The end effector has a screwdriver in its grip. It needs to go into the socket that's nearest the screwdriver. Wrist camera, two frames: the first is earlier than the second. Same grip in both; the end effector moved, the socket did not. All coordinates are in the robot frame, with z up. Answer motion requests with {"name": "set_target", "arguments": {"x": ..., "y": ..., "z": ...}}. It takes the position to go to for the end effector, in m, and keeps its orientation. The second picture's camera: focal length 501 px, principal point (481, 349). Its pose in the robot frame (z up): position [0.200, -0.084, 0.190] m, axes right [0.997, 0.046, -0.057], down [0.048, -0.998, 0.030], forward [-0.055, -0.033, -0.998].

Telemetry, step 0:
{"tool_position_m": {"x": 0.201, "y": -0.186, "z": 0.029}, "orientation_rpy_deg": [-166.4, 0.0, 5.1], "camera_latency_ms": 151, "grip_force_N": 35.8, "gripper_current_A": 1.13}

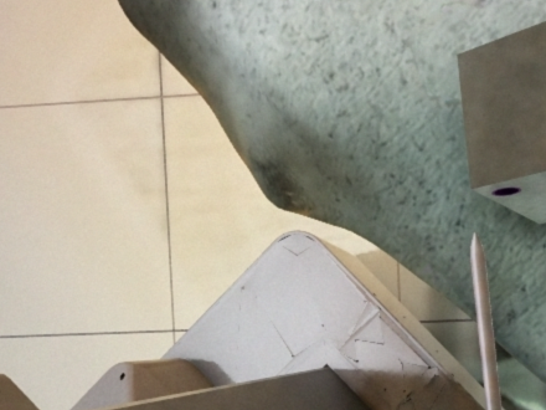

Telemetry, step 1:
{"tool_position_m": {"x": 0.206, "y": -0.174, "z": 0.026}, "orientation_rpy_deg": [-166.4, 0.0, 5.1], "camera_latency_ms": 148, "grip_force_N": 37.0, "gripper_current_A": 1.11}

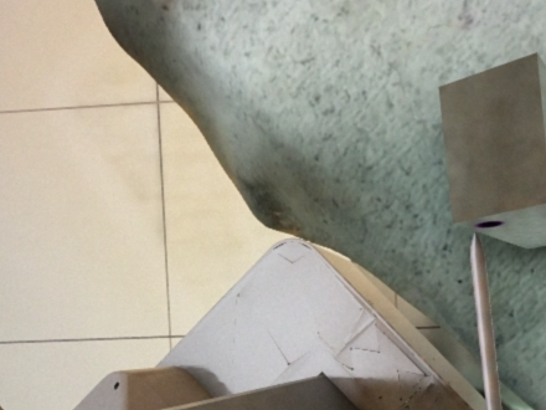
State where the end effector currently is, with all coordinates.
{"x": 0.206, "y": -0.174, "z": 0.026}
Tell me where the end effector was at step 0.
{"x": 0.201, "y": -0.186, "z": 0.029}
